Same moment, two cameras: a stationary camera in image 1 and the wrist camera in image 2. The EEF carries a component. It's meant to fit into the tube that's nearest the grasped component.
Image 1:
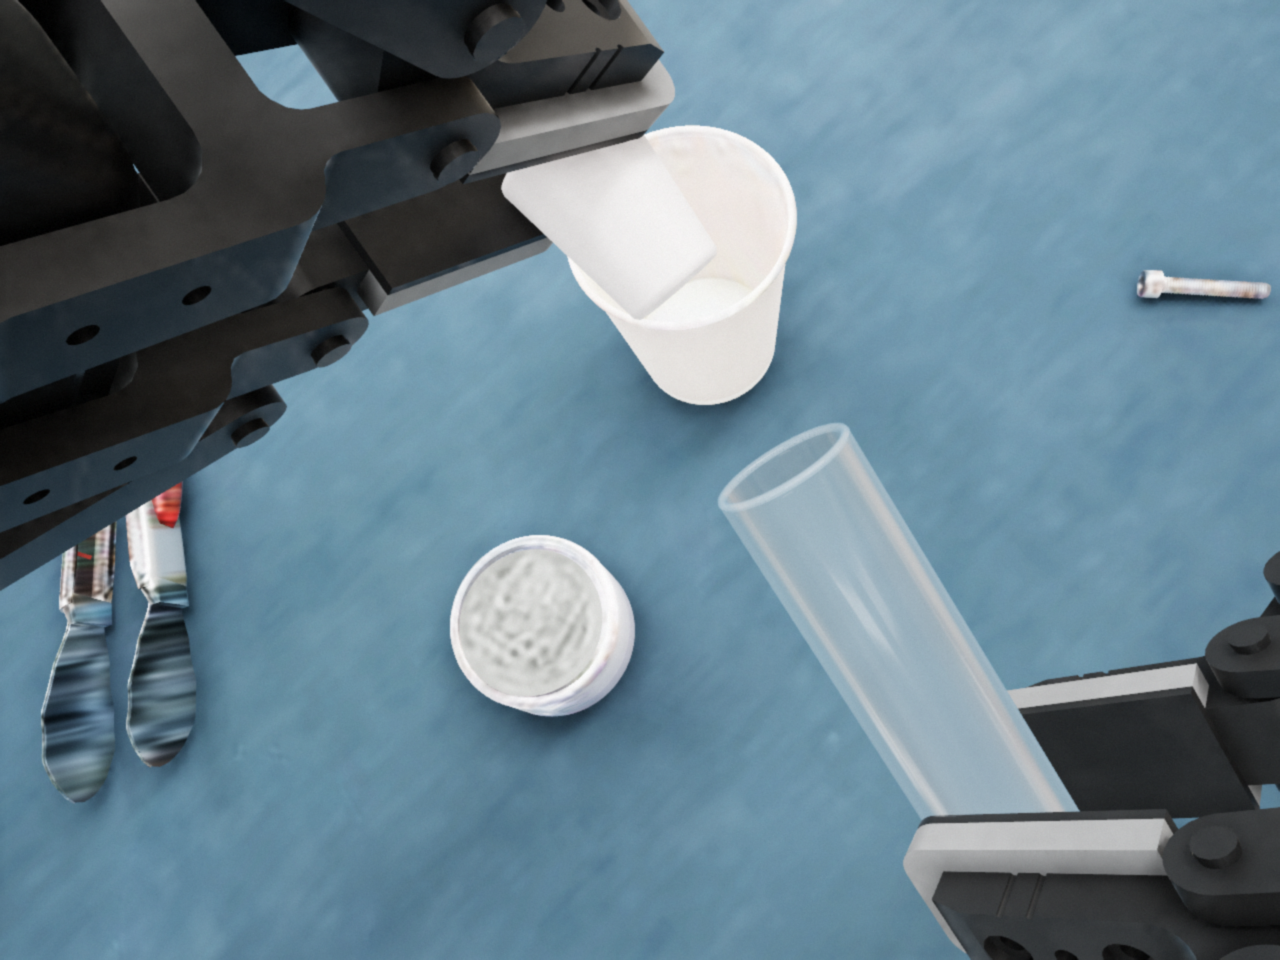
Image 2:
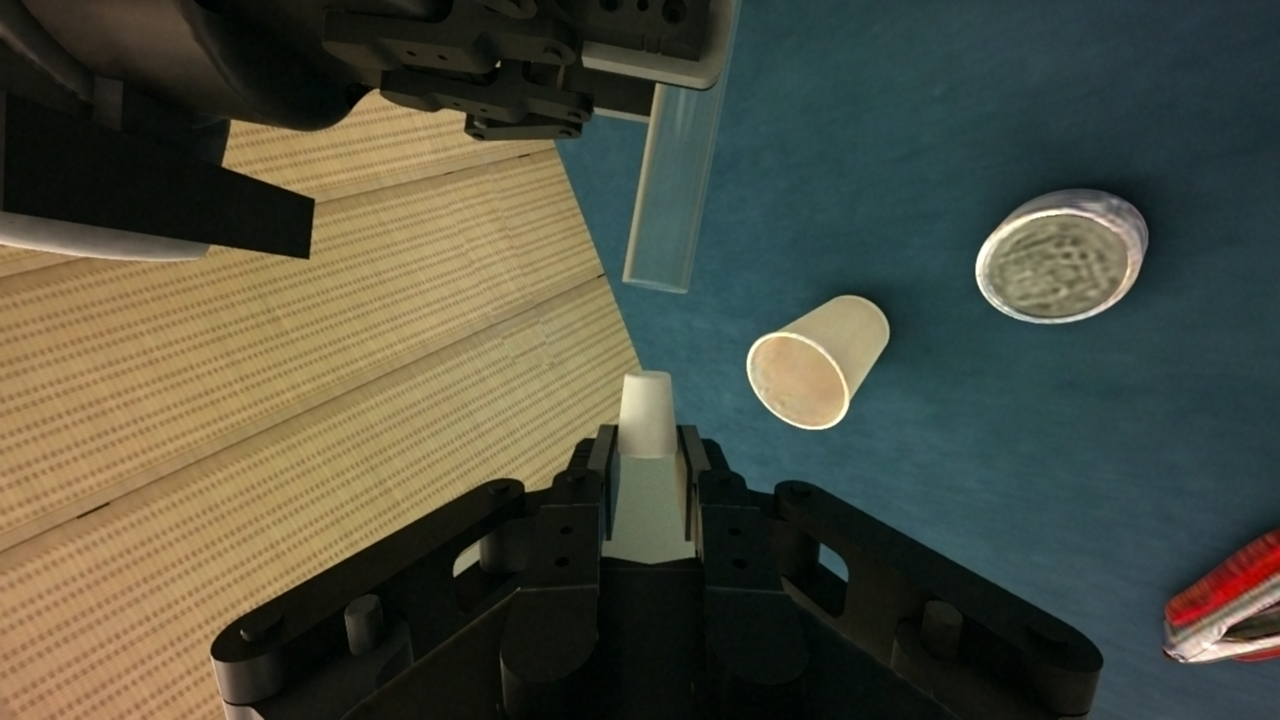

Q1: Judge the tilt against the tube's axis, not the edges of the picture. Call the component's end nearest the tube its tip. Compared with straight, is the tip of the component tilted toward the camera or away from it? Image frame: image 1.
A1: The tip is tilted 6° toward the camera.
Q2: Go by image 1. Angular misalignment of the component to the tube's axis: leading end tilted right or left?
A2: Right
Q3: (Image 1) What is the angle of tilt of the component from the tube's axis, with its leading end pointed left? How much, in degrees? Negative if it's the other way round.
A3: -8
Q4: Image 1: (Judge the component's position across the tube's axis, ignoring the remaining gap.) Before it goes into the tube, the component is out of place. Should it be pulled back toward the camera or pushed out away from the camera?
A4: Pulled back
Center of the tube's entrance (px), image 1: [780, 463]
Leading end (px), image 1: [678, 287]
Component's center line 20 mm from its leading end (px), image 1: [585, 176]
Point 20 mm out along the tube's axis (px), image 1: [705, 342]
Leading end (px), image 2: [647, 373]
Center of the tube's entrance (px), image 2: [654, 287]
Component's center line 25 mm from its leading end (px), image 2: [646, 446]
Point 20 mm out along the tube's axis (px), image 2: [643, 349]
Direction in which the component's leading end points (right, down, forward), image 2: [0.01, -1.00, -0.10]
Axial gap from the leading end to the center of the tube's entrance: 28 mm
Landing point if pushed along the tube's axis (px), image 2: [662, 290]
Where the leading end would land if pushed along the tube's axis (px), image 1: [780, 451]
